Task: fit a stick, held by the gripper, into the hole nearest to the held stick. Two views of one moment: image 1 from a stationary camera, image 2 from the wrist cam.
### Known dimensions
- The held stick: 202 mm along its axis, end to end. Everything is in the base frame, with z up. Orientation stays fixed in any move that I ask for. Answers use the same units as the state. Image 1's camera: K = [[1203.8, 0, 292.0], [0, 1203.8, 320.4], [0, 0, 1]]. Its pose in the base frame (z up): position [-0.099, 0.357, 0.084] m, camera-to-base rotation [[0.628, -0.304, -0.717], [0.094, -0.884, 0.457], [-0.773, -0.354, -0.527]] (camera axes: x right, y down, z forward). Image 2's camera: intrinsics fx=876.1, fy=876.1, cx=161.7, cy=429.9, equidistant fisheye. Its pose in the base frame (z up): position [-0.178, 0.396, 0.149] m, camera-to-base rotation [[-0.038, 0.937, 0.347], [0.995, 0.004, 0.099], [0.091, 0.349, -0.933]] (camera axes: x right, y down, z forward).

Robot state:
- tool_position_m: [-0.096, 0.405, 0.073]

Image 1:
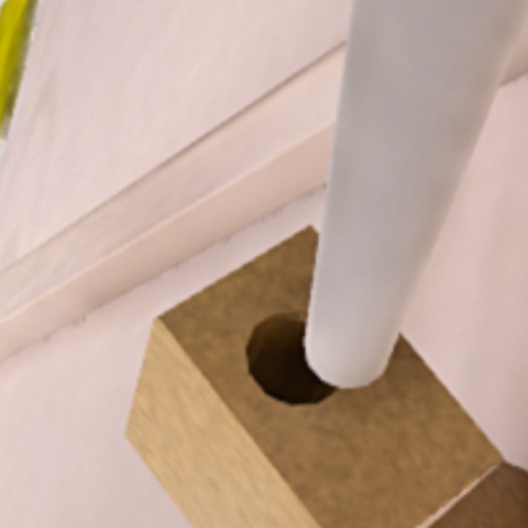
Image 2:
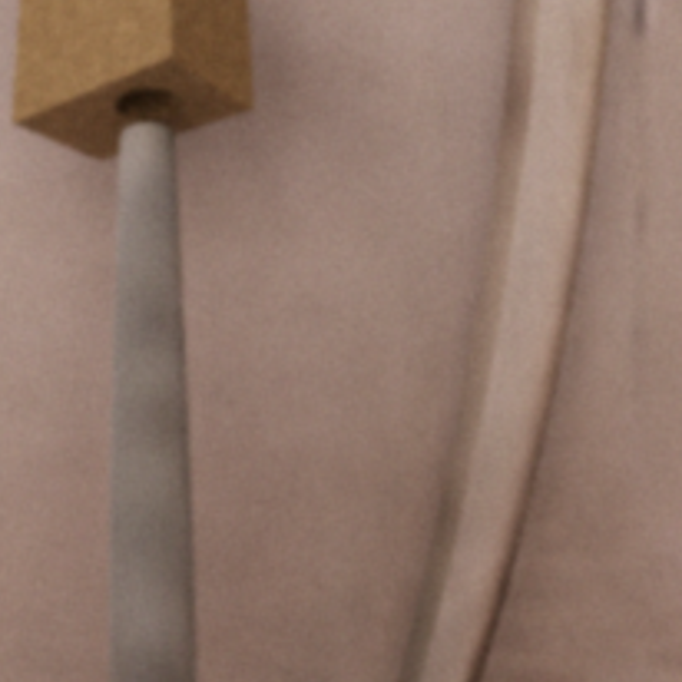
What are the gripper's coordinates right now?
[-0.096, 0.405, 0.073]
